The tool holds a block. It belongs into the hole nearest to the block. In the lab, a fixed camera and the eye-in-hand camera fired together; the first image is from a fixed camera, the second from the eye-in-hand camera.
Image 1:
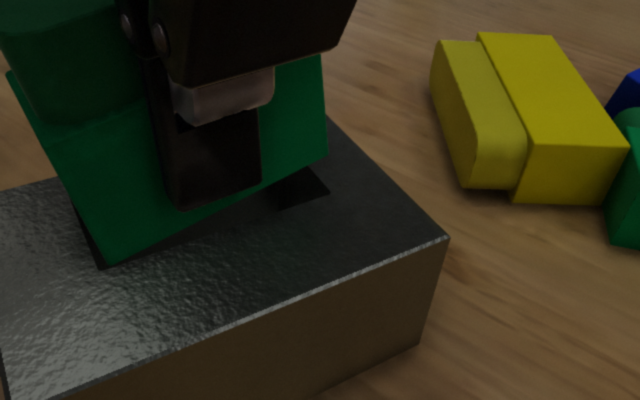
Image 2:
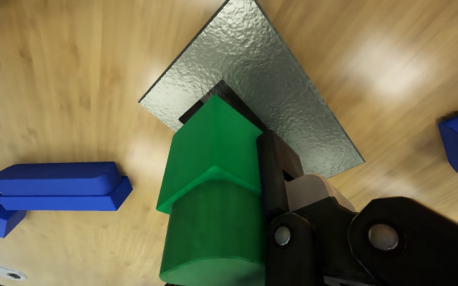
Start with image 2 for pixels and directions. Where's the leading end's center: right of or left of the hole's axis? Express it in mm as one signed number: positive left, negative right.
0.2
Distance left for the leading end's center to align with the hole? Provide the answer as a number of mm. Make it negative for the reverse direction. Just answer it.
-0.2
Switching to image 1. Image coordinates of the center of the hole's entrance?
(202, 192)
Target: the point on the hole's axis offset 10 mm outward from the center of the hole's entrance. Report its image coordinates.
(199, 163)
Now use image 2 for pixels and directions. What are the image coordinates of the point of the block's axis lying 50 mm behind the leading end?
(254, 253)
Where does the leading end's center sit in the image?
(240, 149)
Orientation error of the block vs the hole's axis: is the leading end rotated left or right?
Left
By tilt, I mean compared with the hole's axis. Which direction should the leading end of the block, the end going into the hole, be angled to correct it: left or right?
right
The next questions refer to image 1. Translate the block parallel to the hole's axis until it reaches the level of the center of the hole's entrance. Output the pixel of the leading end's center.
(202, 191)
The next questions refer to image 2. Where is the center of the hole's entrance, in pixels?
(241, 141)
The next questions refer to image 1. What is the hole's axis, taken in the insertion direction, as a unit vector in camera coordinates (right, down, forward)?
[-0.06, 0.75, 0.66]
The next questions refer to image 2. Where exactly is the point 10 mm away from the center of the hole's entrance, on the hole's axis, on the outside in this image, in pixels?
(240, 153)
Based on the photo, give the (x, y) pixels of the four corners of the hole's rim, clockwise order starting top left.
(177, 119), (222, 78), (298, 161), (254, 184)
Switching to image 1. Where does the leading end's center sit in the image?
(200, 172)
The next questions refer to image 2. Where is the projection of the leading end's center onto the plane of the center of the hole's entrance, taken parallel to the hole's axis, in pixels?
(240, 141)
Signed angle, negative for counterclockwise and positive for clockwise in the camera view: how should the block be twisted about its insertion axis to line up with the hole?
4°
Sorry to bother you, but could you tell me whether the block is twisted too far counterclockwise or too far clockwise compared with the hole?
Counterclockwise
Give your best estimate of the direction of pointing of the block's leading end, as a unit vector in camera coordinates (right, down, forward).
[-0.05, -0.69, 0.72]
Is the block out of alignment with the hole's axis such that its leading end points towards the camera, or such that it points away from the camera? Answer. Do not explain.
Towards
